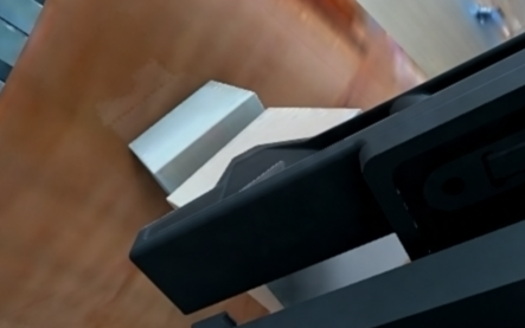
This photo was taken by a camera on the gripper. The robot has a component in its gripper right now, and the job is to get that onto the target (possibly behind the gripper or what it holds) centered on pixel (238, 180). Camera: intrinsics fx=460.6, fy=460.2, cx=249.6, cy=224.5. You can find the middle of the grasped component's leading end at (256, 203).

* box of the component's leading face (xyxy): [165, 107, 332, 291]
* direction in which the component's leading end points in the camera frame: [-0.44, -0.23, 0.87]
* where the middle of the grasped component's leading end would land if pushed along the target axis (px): (236, 188)

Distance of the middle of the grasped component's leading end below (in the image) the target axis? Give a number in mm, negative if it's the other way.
+3.8

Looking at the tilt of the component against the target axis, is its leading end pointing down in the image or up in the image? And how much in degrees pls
8° down

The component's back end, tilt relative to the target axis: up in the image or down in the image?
up
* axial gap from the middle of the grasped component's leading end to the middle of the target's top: 22.3 mm
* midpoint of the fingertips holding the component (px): (288, 211)
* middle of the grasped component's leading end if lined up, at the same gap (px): (258, 194)
